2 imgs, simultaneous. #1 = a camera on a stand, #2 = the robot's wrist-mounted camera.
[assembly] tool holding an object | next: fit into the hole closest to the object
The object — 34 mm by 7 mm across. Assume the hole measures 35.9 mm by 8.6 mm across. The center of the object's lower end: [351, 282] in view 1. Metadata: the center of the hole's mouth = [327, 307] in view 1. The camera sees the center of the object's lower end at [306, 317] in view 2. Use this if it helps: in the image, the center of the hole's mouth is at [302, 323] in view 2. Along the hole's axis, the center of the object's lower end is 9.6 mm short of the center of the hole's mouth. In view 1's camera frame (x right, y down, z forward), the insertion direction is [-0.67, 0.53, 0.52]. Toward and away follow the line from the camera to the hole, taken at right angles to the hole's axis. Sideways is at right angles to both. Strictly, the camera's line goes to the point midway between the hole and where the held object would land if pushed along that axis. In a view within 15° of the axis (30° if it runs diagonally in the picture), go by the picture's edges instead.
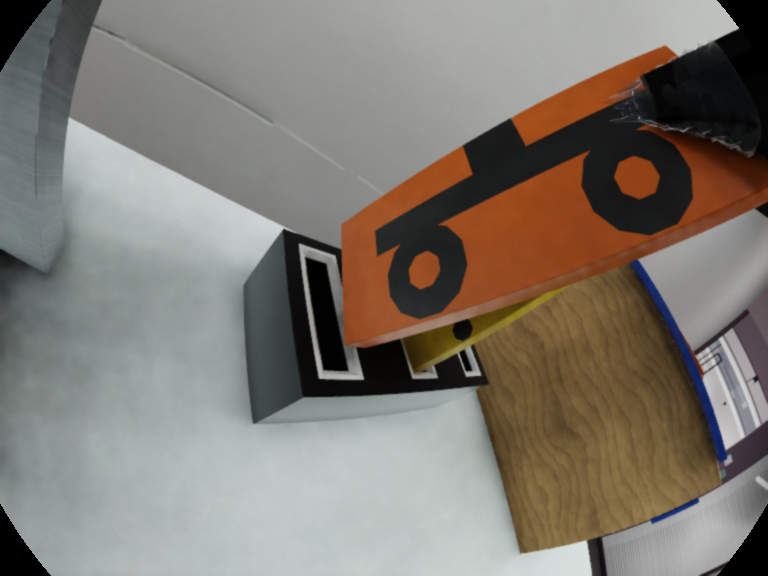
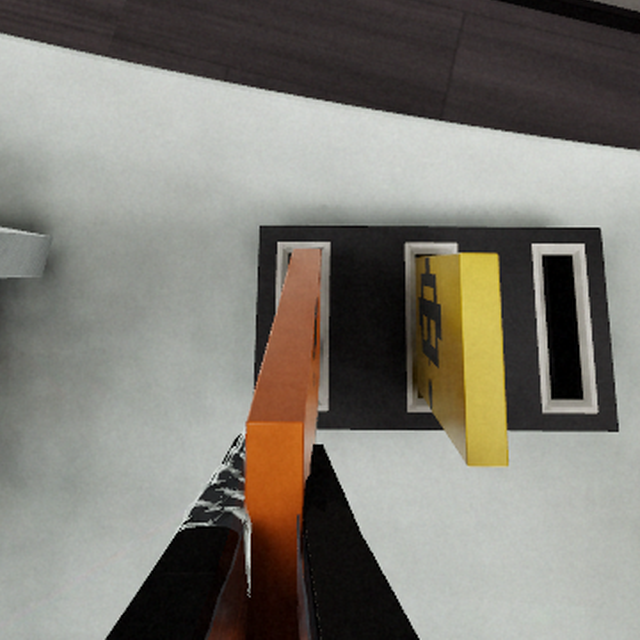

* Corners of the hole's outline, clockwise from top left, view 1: [304, 249], [332, 258], [357, 373], [323, 371]
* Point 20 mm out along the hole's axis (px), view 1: [376, 265]
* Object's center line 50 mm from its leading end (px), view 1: [537, 192]
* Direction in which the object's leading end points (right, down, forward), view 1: [-0.72, 0.31, 0.62]
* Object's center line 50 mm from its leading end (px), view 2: [294, 408]
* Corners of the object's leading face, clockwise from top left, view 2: [293, 248], [321, 248], [319, 387], [290, 386]
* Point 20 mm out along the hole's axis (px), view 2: [297, 330]
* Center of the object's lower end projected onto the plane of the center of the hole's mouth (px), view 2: [307, 314]
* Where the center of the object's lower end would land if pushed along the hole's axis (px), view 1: [330, 301]

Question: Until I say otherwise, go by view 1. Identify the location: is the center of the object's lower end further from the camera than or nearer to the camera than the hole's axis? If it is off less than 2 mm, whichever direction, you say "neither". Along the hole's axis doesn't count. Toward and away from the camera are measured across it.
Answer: Further

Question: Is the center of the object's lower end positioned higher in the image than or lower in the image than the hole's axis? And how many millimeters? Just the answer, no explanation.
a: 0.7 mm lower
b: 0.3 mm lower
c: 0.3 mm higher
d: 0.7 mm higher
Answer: d

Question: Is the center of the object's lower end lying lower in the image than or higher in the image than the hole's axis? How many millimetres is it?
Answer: Higher, 0.7 mm

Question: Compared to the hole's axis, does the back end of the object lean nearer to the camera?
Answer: Yes
